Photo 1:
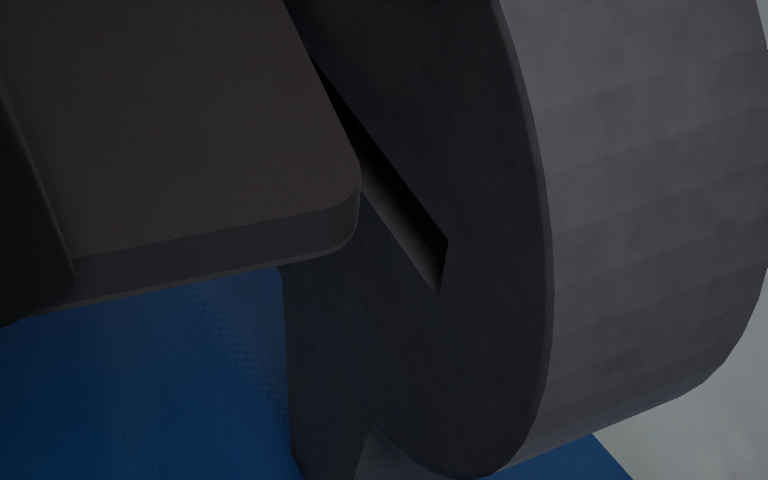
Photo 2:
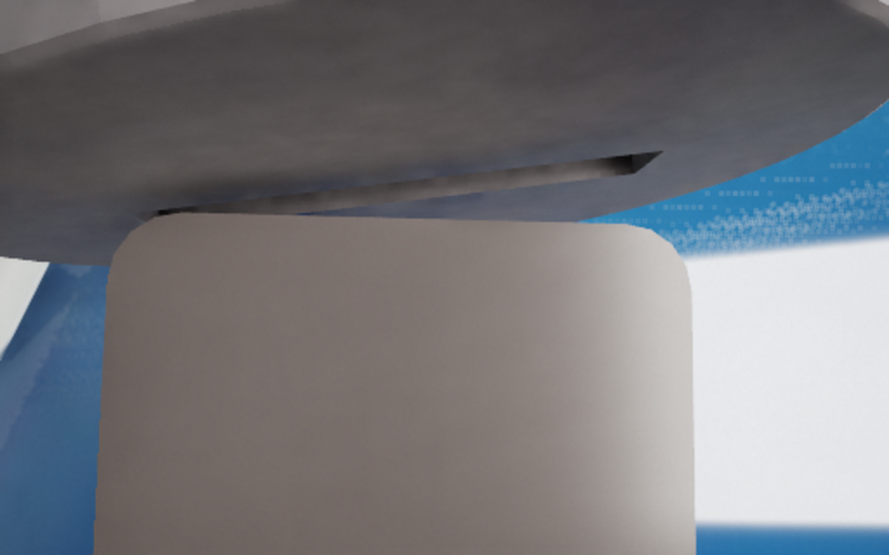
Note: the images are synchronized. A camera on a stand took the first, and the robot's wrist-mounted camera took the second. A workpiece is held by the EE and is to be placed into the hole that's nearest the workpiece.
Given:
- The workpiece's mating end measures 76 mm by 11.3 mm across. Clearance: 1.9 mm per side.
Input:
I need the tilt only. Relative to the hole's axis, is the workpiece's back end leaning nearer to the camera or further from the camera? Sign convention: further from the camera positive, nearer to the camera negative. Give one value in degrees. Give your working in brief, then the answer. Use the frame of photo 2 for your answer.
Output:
If it were straight, the workpiece would be seen about 80° from end-on
It's seen about 81° from end-on
Its back end leans 81 - 80 = 1° further from the camera, so its leading end points nearer to the camera
So: +1

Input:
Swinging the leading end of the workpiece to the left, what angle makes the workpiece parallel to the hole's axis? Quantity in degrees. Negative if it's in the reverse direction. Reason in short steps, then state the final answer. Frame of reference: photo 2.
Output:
Leading end at (407, 224)
30 mm back along its center line: (403, 445)
If it were straight, that would be at (436, 443)
The difference has a component of 32.8 px to the left
At about 7.44 px/mm, that's 32.8 / 7.44 = 4.4 mm
Its back end leans asin(4.4 / 30) = 8° that way, so its leading end points to the right
So: +8

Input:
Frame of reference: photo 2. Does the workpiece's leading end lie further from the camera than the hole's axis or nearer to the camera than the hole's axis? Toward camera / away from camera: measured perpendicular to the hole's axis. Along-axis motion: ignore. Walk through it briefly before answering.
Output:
Photo 2: leading end at (407, 224), hole at (403, 191)
Photo 1: leading end at (306, 77), hole at (341, 130)
Let g be the gap along the axis, d the offset away from photo 2's camera, and s the offset to the right in photo 2
s ≈ -0.1 mm
In photo 2 it looks 4.6 mm out along the axis: 0.98 g + 0.21 d = 4.6
In photo 1 it looks -11.0 mm across the axis (down is positive): 0.73 d + 0.68 s = -11.0
Solving: g = 7.9 mm, d = -15.0 mm
So: Nearer

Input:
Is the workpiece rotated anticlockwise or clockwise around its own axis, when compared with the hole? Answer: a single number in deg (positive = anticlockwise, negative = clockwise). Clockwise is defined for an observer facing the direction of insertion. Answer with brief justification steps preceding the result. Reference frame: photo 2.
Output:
Across its leading end, its midline runs from (158, 218) to (645, 231)
Matched to the hole, that would run from (158, 218) to (646, 230)
So it's rolled about 1° clockwise
So: -1
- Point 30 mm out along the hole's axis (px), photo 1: (196, 171)
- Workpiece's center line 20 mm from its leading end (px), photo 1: (199, 95)
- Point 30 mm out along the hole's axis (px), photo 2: (429, 381)
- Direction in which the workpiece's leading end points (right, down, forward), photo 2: [0.01, -1.00, 0.09]
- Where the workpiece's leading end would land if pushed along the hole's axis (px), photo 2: (400, 169)
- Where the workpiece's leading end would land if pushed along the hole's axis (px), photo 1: (344, 67)

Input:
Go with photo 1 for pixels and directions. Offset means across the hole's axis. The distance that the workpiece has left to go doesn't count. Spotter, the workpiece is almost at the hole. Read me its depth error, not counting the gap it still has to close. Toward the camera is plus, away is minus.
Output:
+9.8 mm
